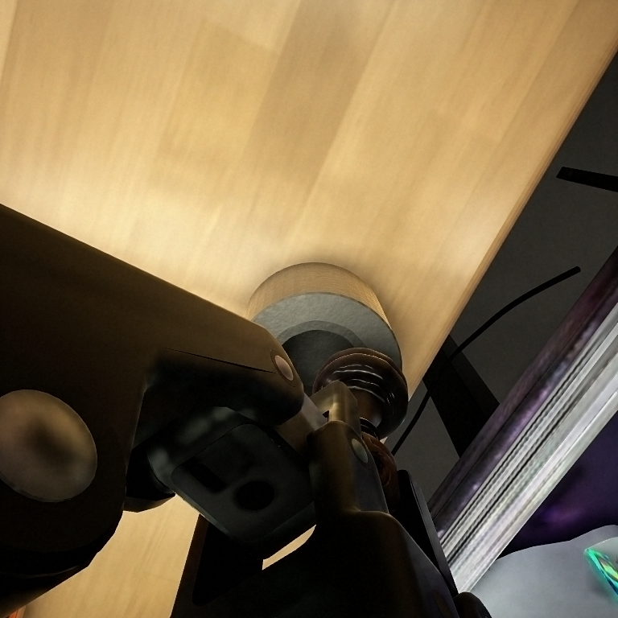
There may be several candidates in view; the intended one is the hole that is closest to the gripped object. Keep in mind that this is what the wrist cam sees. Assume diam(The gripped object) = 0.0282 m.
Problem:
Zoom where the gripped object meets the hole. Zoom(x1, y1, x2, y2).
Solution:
zoom(190, 170, 530, 510)
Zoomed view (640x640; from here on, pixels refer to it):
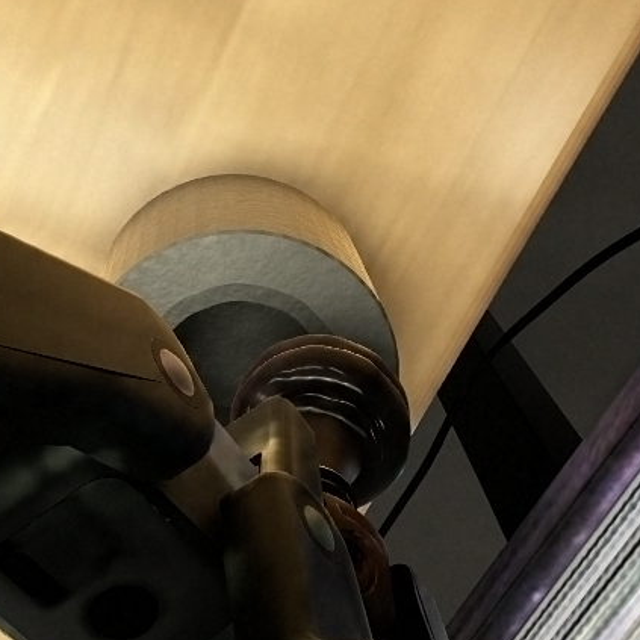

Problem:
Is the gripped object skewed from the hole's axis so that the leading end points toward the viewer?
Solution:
No

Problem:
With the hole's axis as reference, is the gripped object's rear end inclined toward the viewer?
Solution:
Yes

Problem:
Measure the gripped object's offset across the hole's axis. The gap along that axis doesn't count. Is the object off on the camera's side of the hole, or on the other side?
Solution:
the other side

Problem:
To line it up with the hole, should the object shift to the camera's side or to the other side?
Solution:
the camera's side

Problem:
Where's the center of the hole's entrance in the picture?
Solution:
(238, 383)

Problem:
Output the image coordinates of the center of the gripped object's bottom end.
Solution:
(321, 411)

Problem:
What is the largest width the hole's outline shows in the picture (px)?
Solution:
178 px

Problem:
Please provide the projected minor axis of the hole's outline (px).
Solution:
158 px

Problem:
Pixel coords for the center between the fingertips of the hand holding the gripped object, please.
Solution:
(296, 536)

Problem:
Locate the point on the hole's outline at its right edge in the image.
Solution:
(327, 369)

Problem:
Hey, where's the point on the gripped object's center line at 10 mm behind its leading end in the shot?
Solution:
(318, 441)

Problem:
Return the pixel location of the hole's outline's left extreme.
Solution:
(150, 397)

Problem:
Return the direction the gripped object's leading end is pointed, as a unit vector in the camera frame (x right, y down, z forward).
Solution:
[0.15, -0.31, 0.94]

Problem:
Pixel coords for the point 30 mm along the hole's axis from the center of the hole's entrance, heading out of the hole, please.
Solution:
(247, 485)

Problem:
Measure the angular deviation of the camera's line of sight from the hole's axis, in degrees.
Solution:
28.4 degrees

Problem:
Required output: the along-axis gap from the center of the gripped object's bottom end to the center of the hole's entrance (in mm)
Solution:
8.9 mm

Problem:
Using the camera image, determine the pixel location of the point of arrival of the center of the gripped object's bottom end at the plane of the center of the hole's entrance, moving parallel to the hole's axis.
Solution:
(315, 384)

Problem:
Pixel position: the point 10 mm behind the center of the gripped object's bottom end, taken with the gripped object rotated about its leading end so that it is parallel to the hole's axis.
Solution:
(329, 444)
